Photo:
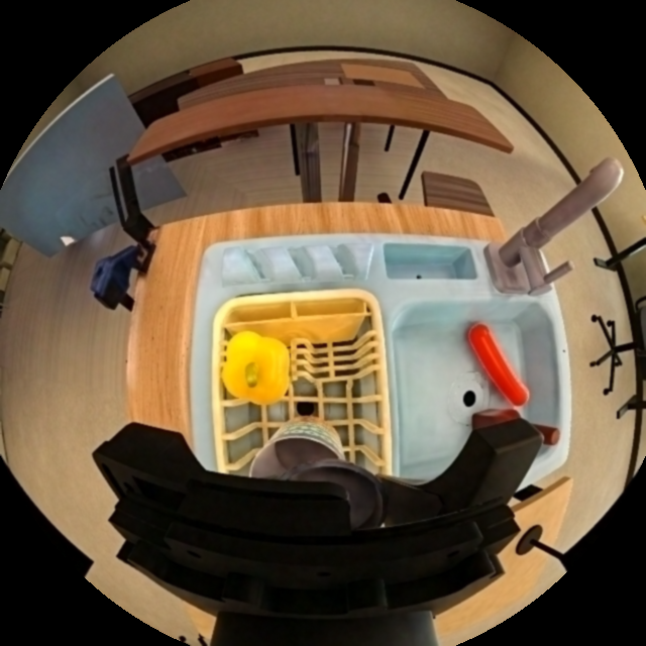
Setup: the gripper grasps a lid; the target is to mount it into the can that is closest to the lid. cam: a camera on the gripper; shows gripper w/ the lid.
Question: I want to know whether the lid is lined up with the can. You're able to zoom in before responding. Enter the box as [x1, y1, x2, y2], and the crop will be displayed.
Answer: [200, 300, 470, 570]
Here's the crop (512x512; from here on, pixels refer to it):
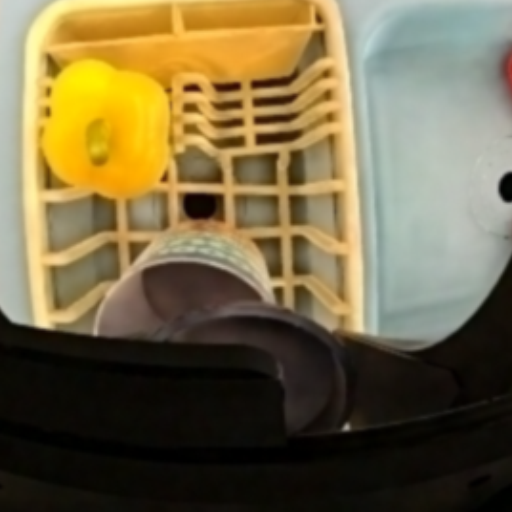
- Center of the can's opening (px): (187, 345)
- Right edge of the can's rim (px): (281, 351)
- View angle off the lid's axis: 34°
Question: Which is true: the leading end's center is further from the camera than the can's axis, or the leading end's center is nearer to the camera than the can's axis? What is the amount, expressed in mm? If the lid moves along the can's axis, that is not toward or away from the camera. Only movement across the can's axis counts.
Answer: 6.6 mm further
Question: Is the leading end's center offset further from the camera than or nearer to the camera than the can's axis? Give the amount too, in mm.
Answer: 6.6 mm further
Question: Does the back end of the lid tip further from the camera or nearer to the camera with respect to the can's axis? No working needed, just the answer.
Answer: Further
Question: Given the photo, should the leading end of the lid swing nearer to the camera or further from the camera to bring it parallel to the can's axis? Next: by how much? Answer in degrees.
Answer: 5° further
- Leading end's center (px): (241, 381)
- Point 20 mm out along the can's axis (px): (181, 372)
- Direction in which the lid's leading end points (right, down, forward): [0.00, 0.14, 0.99]
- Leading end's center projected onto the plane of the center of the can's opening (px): (240, 366)
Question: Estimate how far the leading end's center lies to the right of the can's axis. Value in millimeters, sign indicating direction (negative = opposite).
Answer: 17.6
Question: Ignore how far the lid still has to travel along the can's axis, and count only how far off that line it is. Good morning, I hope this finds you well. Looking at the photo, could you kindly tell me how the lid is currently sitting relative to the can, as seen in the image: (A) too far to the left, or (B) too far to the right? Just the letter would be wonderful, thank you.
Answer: B
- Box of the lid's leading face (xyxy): [144, 299, 336, 446]
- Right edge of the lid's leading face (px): (336, 381)
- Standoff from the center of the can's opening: 10.4 mm
